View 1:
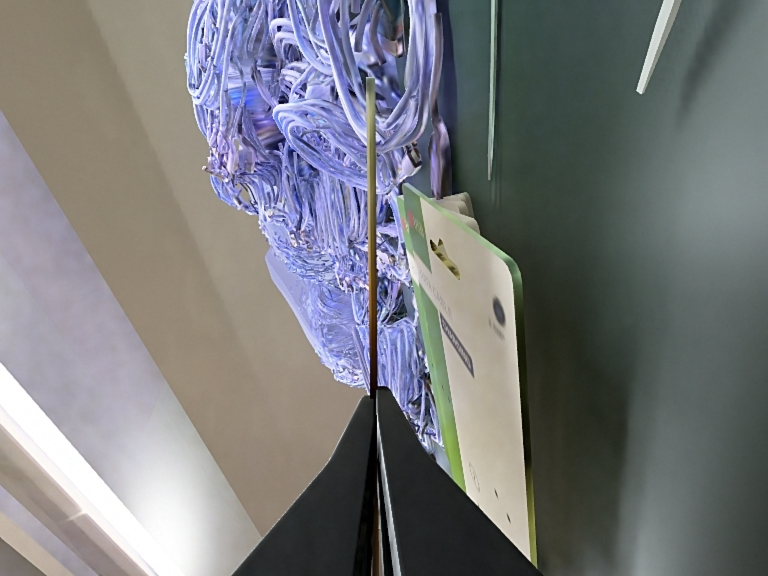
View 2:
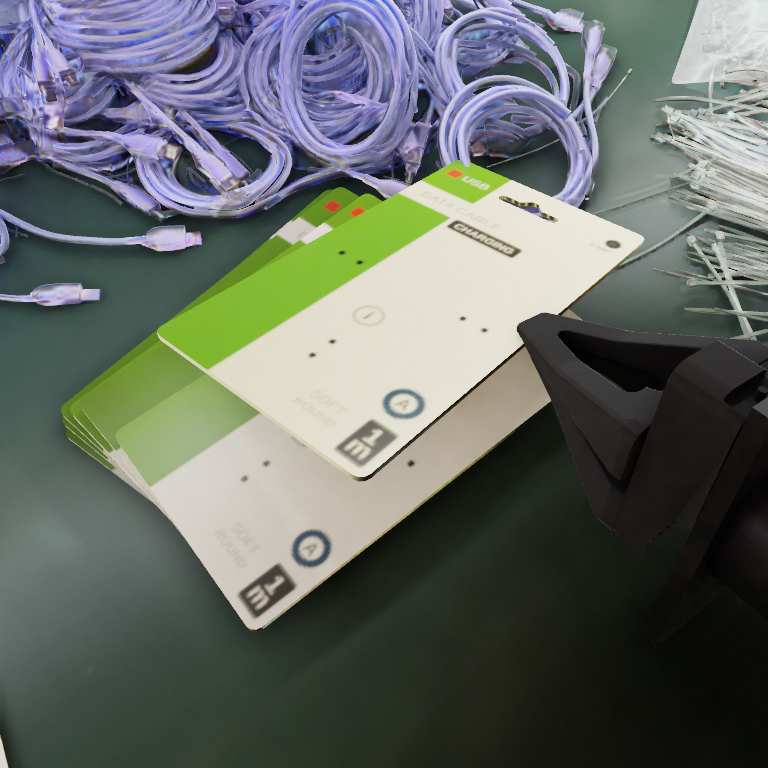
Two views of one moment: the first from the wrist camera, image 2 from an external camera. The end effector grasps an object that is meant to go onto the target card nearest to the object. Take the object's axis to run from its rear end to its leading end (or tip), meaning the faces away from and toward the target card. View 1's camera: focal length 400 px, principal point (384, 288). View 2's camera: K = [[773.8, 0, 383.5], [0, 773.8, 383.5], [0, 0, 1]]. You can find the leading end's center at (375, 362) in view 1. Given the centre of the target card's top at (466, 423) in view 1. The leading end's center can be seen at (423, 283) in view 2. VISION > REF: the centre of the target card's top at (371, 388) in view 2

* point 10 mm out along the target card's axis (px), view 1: (443, 430)
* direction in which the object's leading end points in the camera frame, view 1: [1.00, -0.01, 0.03]
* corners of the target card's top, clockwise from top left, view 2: (107, 433), (455, 214), (621, 346), (252, 635)
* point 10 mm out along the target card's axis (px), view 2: (370, 374)
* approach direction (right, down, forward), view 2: [0.02, 0.55, 0.83]
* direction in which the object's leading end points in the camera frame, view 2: [-0.04, 0.73, 0.68]
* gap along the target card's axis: 30.3 mm
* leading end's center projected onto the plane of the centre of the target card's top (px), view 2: (422, 330)
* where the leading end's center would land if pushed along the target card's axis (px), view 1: (449, 342)
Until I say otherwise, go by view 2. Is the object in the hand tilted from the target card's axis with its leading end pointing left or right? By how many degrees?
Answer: left, 3.5°
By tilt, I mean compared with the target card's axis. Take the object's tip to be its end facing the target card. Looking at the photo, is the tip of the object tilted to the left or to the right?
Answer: To the left.
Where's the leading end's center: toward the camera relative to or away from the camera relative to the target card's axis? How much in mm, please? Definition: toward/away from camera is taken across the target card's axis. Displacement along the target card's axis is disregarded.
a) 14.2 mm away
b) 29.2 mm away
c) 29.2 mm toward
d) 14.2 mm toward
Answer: b
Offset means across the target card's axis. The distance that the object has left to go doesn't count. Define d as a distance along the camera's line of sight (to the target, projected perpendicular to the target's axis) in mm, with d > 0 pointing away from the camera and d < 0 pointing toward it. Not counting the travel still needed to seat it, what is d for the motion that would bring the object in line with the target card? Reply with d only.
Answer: -29.2
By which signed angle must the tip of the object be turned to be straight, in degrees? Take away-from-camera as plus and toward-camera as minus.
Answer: +13.7°
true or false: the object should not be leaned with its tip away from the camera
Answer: false
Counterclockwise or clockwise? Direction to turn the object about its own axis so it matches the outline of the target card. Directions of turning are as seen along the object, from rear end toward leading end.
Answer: clockwise
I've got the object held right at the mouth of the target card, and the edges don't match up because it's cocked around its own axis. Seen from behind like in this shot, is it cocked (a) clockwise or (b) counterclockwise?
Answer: b
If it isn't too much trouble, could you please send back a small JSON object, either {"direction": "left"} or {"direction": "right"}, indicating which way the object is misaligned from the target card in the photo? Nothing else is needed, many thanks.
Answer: {"direction": "right"}
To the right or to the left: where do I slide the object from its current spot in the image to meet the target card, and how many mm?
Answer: To the left, 21.3 mm
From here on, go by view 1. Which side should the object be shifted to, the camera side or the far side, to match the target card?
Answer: The far side, 15.8 mm.
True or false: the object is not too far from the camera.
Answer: True
